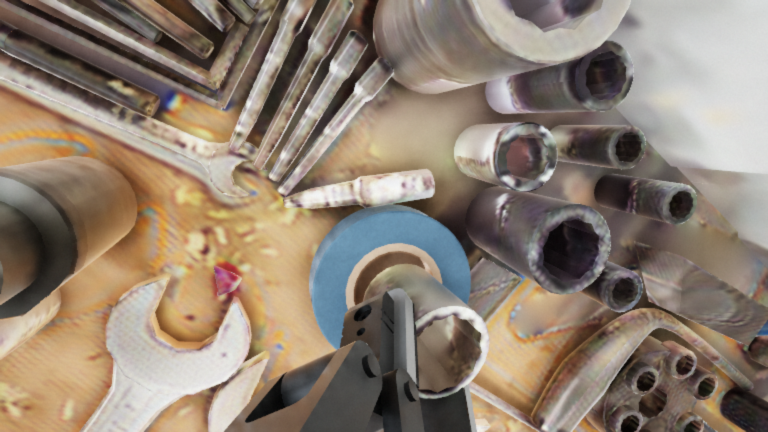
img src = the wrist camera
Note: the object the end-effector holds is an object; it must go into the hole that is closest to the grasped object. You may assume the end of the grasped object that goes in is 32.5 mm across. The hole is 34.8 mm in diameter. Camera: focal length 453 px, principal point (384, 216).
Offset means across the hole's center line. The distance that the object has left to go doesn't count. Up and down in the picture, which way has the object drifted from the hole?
Down
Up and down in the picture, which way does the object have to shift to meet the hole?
Up
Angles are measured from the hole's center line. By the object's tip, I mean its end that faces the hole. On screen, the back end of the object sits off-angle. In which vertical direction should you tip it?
Up
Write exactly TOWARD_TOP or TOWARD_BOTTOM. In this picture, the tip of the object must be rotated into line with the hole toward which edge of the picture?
TOWARD_BOTTOM
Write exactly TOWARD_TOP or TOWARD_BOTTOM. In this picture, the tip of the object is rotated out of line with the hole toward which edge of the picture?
TOWARD_TOP
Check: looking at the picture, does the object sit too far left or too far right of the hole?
Too far right
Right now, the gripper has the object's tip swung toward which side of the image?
Left
